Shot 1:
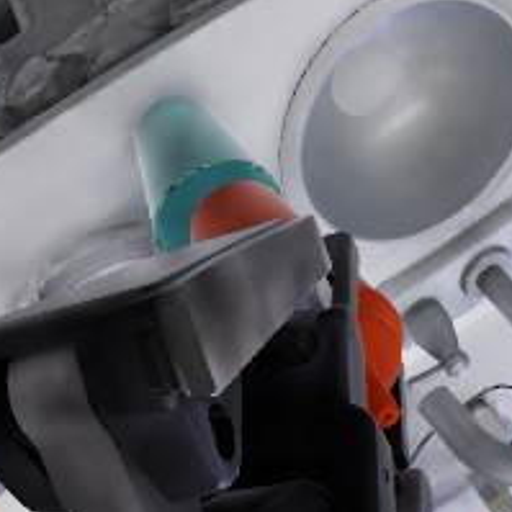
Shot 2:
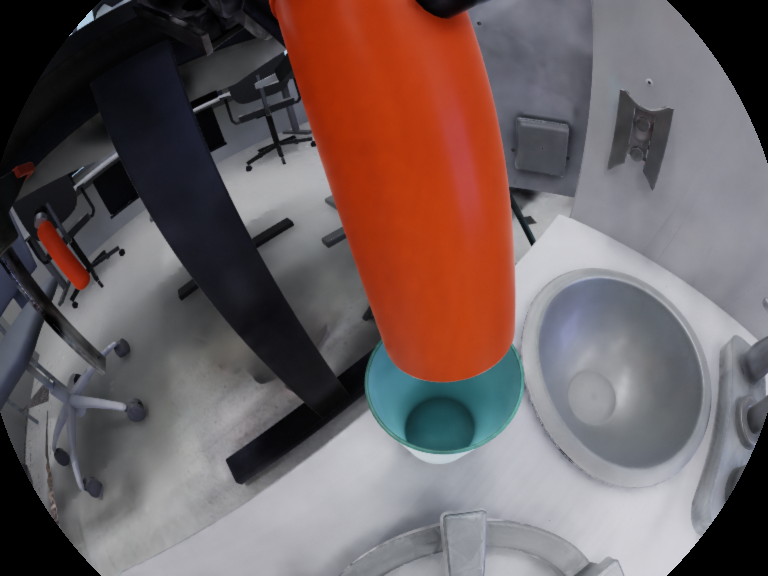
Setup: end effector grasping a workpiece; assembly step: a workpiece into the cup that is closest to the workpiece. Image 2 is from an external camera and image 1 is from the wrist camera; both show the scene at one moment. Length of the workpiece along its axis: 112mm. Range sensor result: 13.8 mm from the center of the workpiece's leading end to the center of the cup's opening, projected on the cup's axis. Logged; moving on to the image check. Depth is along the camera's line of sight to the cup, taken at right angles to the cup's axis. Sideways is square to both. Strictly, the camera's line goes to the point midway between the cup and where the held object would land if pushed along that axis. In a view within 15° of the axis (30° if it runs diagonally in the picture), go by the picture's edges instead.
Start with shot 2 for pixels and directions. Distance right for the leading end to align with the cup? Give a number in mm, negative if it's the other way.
-0.3
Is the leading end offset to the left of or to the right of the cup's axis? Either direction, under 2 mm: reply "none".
none
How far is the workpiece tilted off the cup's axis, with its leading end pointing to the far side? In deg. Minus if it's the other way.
-13
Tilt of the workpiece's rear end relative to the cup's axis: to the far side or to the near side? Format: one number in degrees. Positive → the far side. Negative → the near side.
13
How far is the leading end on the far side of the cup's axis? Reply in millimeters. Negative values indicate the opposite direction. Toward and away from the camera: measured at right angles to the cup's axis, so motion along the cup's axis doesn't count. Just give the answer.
5.6
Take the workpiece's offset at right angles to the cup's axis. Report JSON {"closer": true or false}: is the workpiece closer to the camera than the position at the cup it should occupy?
{"closer": false}
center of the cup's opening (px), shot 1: (219, 218)
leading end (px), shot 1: (239, 227)
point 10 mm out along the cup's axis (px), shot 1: (228, 234)
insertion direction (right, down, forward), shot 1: [-0.33, -0.49, 0.80]
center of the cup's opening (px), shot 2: (445, 373)
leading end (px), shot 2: (449, 332)
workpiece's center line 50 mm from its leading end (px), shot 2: (407, 133)
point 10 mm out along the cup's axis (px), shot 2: (446, 357)
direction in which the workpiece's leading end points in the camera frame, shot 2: [0.26, 0.82, 0.50]
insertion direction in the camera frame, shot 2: [0.15, 0.69, 0.71]
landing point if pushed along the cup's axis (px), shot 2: (447, 357)
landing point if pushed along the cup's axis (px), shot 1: (227, 205)
